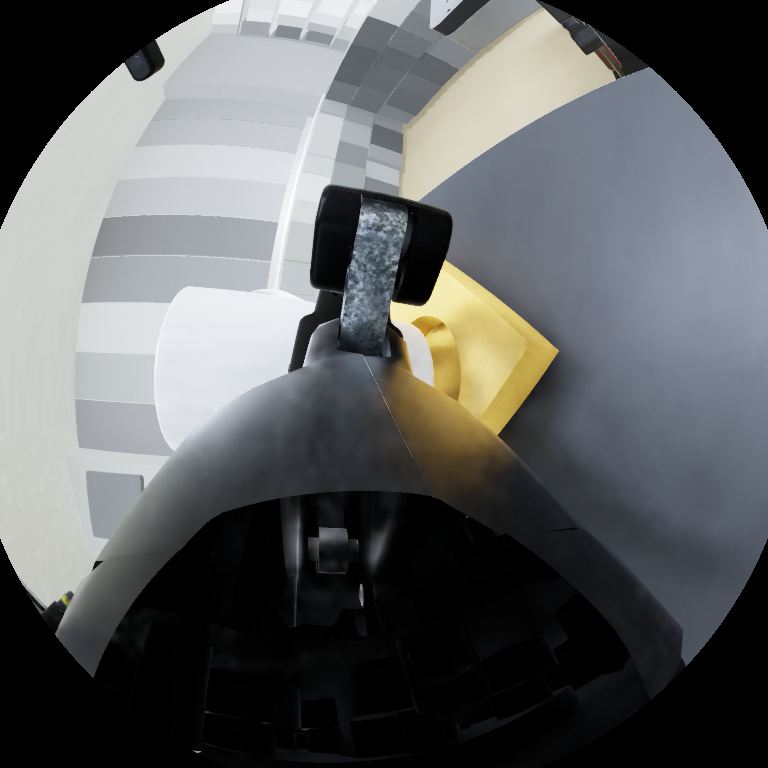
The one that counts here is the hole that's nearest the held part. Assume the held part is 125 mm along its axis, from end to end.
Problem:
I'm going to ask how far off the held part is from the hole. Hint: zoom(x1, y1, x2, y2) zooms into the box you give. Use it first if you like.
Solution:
zoom(70, 150, 500, 580)
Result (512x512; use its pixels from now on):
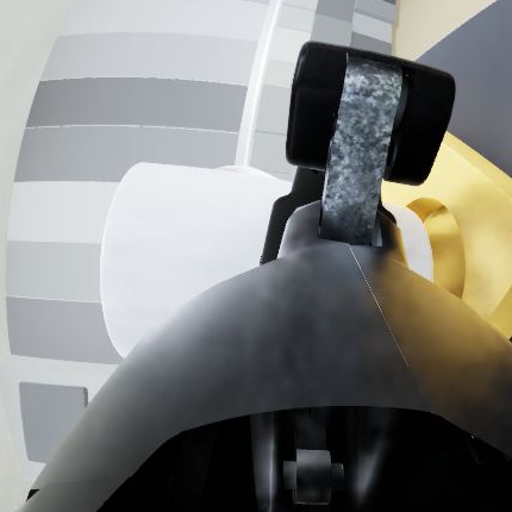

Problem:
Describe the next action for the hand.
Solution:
Tilt the held part's back end 3° toward the camera, pivoting on its leading end. Shift the held part 3.5 mm up in the image and 3.6 mm toward the camera. Then push it straight in.
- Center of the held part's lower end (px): [397, 276]
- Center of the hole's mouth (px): [416, 271]
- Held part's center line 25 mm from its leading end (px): [350, 274]
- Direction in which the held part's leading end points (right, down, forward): [0.92, 0.05, 0.38]
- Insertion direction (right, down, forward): [0.90, 0.04, 0.43]
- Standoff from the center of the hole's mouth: 8.7 mm
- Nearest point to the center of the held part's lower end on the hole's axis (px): [401, 270]
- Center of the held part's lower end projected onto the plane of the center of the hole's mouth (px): [412, 277]
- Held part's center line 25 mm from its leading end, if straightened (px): [351, 274]
